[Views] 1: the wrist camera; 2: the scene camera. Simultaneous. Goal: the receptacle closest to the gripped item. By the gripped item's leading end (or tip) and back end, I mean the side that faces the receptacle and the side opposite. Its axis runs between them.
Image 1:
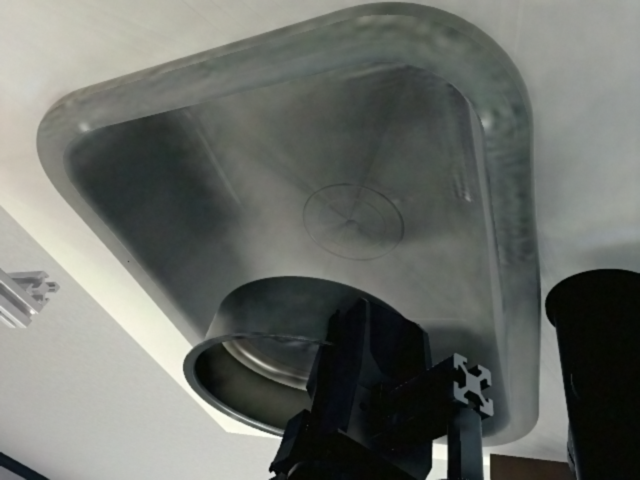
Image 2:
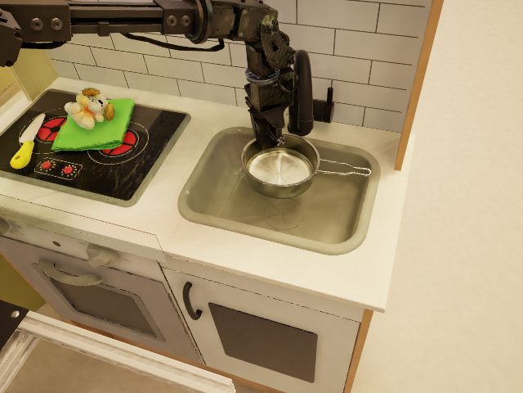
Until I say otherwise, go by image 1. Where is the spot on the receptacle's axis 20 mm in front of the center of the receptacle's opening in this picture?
(307, 359)
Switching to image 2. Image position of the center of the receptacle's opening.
(280, 180)
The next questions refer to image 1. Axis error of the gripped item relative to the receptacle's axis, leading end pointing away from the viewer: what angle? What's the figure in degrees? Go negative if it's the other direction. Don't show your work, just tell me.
-1.7
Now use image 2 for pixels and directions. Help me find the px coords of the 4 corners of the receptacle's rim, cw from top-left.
(224, 126), (376, 153), (353, 250), (176, 208)
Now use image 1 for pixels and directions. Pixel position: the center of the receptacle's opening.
(319, 321)
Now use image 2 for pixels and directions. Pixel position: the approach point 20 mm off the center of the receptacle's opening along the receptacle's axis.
(279, 169)
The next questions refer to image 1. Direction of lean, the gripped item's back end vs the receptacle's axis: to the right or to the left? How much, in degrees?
4.1° right
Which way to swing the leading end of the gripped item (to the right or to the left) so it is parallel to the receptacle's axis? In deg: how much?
4.1° right
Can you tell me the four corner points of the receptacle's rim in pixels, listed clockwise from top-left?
(26, 139), (485, 28), (522, 448), (263, 420)
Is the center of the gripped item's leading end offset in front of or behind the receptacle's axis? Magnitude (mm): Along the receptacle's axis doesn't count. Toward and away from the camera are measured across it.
1.9 mm in front
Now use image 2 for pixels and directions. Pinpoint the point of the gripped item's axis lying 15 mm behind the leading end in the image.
(279, 166)
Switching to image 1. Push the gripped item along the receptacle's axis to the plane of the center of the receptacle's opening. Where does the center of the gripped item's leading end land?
(322, 320)
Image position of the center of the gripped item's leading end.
(317, 336)
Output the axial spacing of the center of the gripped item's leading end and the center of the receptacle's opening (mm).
8.8
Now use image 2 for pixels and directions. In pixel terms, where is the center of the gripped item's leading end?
(279, 174)
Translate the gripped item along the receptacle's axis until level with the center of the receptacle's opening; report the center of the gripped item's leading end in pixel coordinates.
(279, 179)
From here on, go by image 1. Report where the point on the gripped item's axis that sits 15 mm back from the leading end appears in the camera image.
(310, 367)
